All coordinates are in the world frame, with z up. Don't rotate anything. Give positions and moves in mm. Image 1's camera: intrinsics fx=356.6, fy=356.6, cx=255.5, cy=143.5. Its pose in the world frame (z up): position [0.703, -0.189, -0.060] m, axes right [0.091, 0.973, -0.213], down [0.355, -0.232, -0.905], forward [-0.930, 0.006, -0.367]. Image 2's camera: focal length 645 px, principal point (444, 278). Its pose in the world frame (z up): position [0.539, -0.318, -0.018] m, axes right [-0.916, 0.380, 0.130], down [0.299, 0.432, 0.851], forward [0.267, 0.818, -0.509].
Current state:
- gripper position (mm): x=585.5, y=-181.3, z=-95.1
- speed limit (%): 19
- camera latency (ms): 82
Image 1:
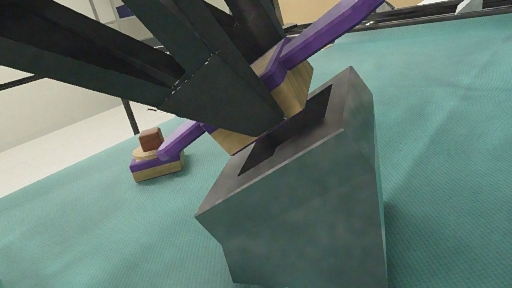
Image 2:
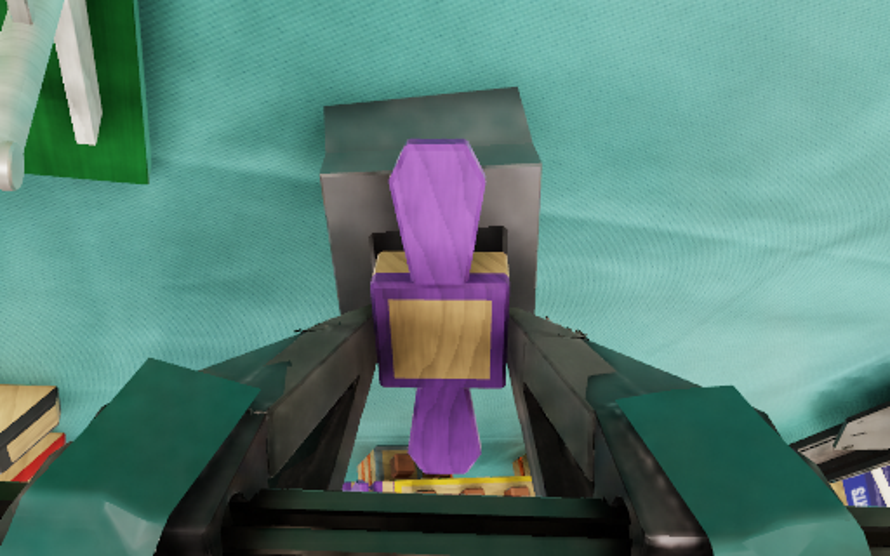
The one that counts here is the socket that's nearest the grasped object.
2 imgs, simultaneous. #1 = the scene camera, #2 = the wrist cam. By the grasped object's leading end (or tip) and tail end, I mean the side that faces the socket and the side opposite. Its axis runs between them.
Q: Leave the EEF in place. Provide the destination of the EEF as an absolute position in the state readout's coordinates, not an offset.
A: x=585.5, y=-181.3, z=-95.1
